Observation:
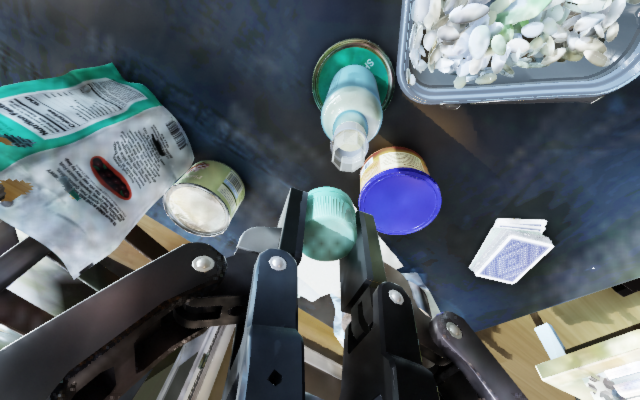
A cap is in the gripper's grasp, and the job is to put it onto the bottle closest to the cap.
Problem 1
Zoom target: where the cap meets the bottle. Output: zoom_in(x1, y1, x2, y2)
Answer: zoom_in(270, 110, 450, 290)
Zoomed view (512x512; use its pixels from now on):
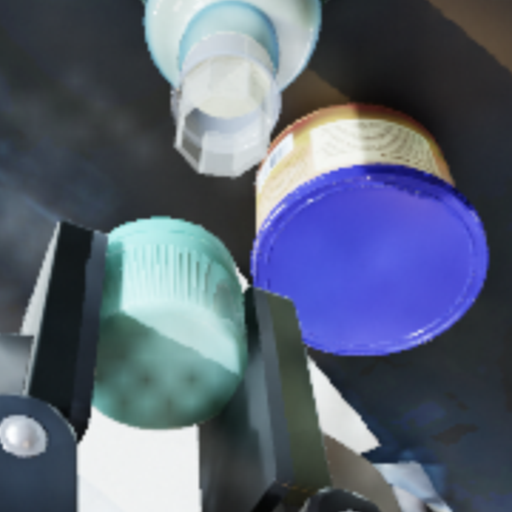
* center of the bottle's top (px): [223, 134]
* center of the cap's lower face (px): [160, 282]
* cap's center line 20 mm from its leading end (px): [159, 368]
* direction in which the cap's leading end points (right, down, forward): [0.03, -0.58, 0.81]
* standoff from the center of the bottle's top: 47 mm
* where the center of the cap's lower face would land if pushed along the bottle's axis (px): [182, 145]
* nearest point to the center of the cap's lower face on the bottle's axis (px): [213, 272]
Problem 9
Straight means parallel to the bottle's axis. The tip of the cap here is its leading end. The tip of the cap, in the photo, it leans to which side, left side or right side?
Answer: left
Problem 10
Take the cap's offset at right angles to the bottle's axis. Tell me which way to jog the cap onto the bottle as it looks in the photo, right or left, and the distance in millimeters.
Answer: Right, 8 millimeters
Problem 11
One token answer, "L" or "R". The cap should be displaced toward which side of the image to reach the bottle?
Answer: R
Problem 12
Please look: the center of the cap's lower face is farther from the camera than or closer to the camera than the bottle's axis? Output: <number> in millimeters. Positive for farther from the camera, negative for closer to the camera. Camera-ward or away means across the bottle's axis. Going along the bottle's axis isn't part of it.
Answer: 3
